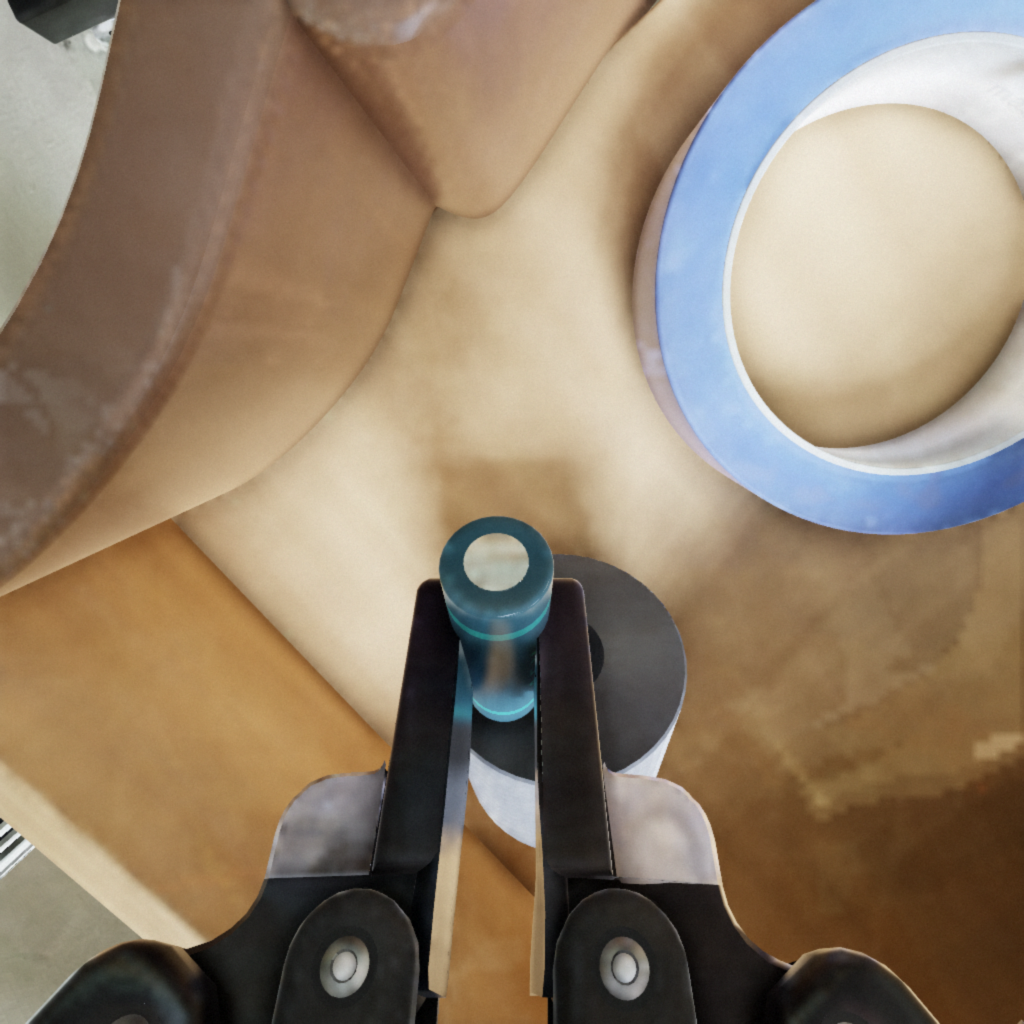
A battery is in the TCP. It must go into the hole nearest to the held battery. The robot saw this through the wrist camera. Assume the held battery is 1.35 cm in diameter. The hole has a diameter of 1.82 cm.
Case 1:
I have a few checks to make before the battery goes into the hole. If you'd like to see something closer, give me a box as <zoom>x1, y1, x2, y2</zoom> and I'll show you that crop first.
<zoom>340, 540, 720, 920</zoom>
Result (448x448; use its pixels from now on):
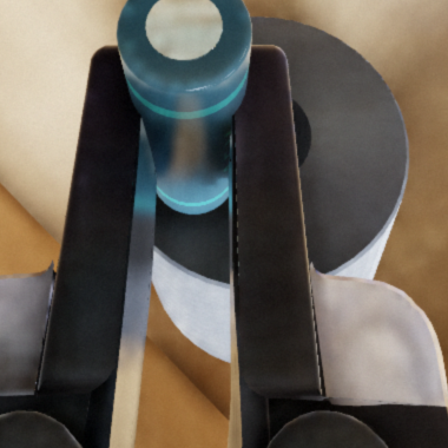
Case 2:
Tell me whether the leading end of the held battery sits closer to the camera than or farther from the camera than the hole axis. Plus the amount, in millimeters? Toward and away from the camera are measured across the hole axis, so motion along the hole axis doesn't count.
Closer, 6.6 mm
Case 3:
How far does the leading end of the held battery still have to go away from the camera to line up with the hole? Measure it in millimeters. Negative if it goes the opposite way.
6.6
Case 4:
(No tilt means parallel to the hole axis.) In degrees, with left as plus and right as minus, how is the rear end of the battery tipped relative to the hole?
-3°
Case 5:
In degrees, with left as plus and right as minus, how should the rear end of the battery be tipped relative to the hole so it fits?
+3°
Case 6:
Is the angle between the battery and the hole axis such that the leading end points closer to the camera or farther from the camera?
Farther
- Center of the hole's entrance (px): [256, 133]
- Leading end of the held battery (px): [194, 173]
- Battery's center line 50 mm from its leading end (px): [183, 26]
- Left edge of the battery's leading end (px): [152, 176]
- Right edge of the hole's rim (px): [310, 128]
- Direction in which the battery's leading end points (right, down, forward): [0.01, 0.54, 0.84]
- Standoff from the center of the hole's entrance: 1.5 mm
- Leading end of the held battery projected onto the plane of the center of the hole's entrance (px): [194, 177]
